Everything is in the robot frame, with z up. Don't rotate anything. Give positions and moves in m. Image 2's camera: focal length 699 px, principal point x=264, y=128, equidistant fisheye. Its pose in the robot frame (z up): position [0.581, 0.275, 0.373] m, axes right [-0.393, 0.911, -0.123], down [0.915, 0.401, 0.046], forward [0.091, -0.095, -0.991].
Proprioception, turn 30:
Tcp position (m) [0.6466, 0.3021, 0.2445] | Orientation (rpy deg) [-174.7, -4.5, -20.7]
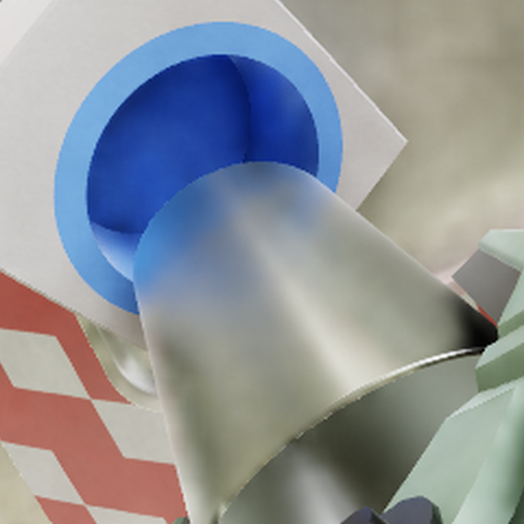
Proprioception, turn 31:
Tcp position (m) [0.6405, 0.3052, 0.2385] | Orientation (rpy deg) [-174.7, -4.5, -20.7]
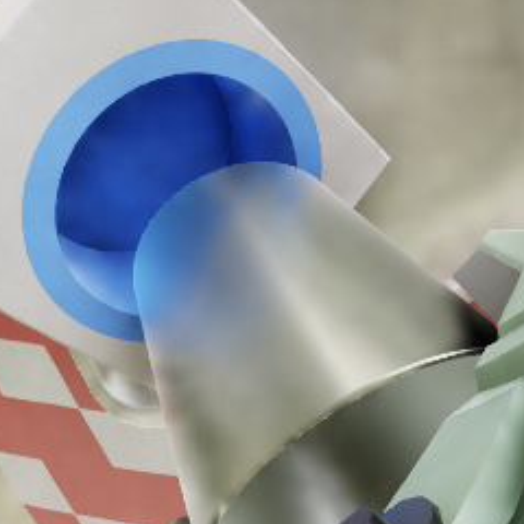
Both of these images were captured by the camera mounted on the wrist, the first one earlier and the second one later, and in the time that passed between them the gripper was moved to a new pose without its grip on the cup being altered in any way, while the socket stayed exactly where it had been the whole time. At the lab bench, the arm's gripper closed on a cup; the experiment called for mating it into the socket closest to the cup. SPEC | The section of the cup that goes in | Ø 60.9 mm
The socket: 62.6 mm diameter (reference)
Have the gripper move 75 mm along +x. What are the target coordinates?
[0.7155, 0.3052, 0.2385]

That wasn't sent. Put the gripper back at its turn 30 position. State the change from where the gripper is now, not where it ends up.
[0.0061, -0.0031, 0.0060]

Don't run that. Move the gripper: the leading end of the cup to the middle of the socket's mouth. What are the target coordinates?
[0.6320, 0.2879, 0.2446]
